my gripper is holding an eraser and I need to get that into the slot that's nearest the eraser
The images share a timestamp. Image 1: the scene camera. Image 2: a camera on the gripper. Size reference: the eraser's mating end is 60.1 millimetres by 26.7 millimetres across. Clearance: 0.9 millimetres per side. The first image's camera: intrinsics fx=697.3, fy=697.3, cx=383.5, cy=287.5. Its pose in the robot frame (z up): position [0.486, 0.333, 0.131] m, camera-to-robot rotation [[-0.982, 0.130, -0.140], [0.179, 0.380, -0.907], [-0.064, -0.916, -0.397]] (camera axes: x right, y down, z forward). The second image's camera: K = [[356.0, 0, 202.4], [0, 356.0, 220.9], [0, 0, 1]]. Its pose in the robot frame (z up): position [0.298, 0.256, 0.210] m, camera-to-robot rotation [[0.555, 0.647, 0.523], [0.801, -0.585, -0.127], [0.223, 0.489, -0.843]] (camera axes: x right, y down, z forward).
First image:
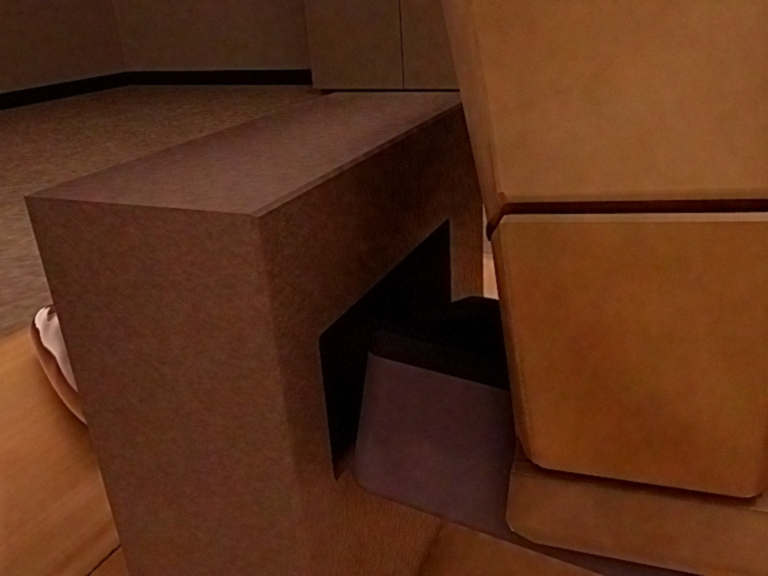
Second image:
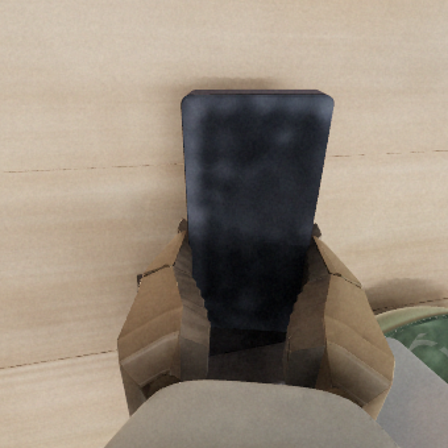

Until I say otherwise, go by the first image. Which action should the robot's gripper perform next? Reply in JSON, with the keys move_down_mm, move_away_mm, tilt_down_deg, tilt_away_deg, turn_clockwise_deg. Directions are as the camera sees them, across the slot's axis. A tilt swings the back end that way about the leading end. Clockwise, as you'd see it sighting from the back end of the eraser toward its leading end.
{"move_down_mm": -7.6, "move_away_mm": -1.6, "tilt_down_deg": -4, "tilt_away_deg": -2, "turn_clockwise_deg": -18}
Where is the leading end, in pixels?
[416, 372]
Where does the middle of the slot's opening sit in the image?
[400, 331]
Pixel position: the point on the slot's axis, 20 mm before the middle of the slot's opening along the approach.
[497, 345]
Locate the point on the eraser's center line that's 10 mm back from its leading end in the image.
[464, 384]
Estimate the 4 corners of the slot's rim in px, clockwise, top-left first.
[318, 337], [449, 217], [452, 327], [334, 483]
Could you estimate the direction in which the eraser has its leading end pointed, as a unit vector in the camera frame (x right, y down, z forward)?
[-0.91, -0.19, 0.38]
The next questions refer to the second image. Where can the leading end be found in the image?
[243, 315]
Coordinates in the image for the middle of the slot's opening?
[242, 329]
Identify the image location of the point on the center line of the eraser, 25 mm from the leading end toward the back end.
[244, 281]
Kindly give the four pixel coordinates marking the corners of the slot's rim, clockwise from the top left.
[187, 321], [281, 305], [301, 338], [197, 358]
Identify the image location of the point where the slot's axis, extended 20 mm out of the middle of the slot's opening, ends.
[244, 304]
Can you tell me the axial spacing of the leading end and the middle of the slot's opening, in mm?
4.2 mm
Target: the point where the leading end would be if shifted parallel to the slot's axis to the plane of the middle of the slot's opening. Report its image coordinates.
[242, 320]
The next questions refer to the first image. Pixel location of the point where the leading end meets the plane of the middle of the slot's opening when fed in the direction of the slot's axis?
[397, 369]
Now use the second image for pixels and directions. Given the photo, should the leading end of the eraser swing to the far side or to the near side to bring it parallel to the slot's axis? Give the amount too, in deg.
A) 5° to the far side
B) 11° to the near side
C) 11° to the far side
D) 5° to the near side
A
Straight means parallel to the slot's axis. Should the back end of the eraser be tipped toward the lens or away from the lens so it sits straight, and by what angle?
Toward the lens, 5°
